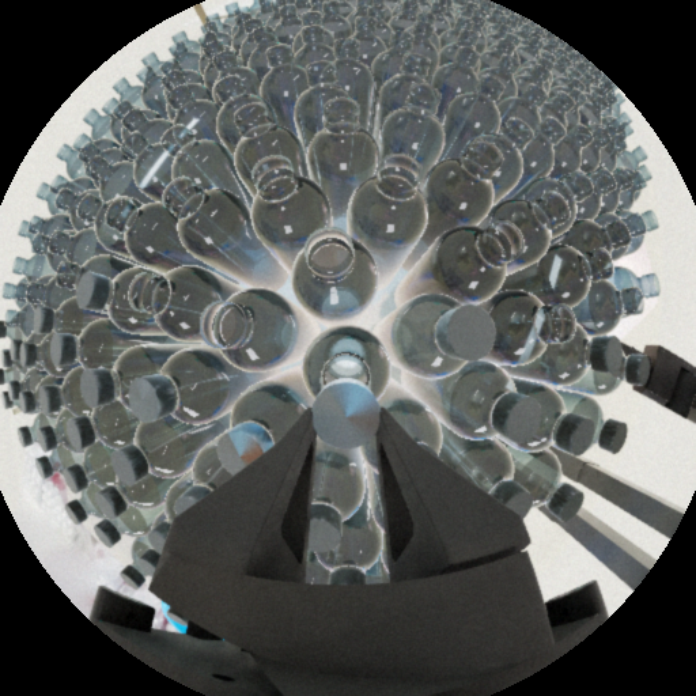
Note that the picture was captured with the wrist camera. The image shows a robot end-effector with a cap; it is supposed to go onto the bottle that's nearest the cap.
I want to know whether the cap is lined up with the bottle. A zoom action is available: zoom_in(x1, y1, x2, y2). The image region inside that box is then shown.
zoom_in(280, 330, 450, 500)
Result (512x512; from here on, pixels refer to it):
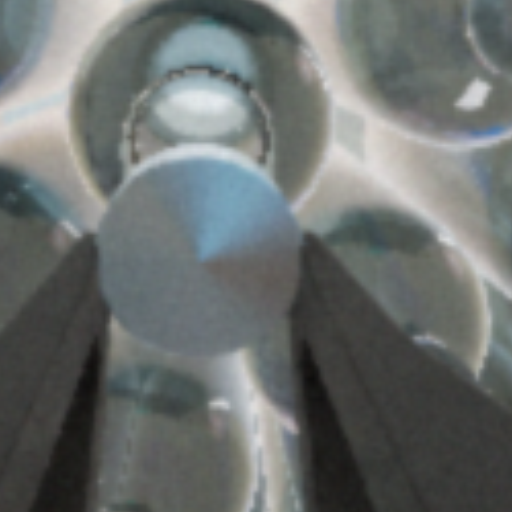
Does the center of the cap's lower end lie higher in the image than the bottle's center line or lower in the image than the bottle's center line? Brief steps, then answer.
Leading end at [198, 234], bottle at [197, 154]
Gap along the axis ≈ 4.6 mm
Pushed straight on, it lands at [199, 227]
Its miss has a component of 72.9 px toward the bottom of the picture
Scale that way ≈ 6.24 px/mm
Offset = 72.9 / 6.24 = 11.7 mm
So: lower
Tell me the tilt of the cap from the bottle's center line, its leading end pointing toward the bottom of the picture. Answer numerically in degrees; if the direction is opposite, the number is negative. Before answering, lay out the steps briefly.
Leading end at [198, 234]
10 mm back along its center line: [199, 249]
If it were straight, that would be at [198, 251]
The difference has a component of 1.9 px toward the top of the picture
At about 6.84 px/mm, that's 1.9 / 6.84 = 0.3 mm
Its back end leans asin(0.3 / 10) = 2° that way, so its leading end points toward the bottom of the picture
So: +2
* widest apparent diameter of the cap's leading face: 182 px
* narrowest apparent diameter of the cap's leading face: 175 px
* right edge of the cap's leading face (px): [290, 233]
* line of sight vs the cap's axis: 13°
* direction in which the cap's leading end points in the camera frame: [-0.01, 0.01, 1.00]
